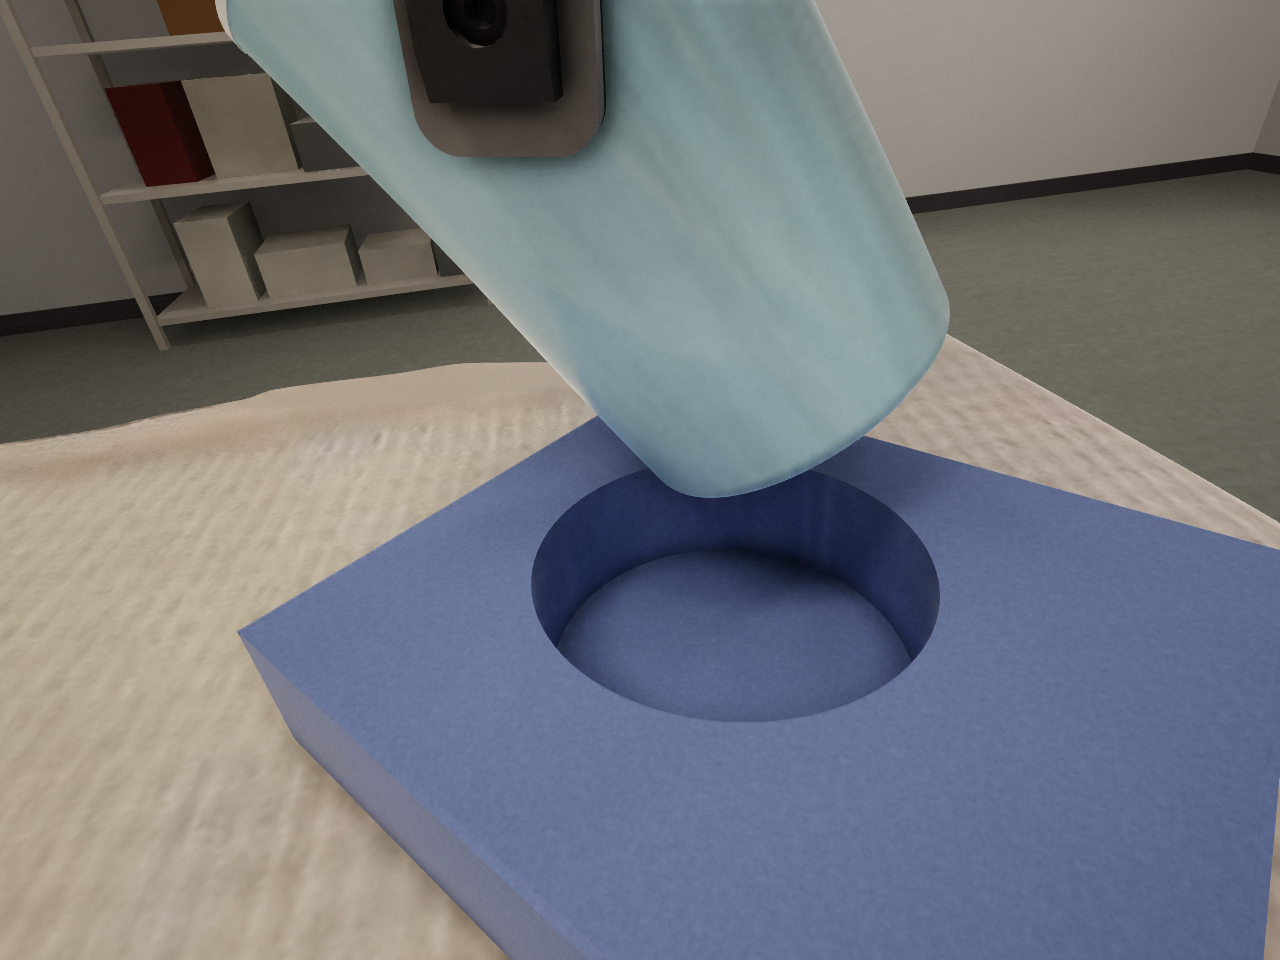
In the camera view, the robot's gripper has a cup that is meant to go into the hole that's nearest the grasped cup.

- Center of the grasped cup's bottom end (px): (795, 394)
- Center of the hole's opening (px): (726, 559)
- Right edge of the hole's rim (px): (936, 568)
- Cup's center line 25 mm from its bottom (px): (729, 296)
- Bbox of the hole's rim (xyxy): [531, 458, 938, 721]
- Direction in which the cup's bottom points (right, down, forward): [0.60, 0.70, 0.39]
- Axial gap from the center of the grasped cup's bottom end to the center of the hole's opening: 20 mm
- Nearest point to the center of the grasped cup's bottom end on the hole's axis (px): (726, 471)
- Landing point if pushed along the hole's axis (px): (791, 475)

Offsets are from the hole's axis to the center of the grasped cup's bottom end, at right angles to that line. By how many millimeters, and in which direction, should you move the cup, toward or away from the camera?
30 mm toward the camera

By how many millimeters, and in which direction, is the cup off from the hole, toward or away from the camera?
30 mm away from the camera

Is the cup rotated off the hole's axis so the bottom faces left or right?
Right

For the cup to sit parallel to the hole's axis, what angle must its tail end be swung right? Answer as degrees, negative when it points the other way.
33
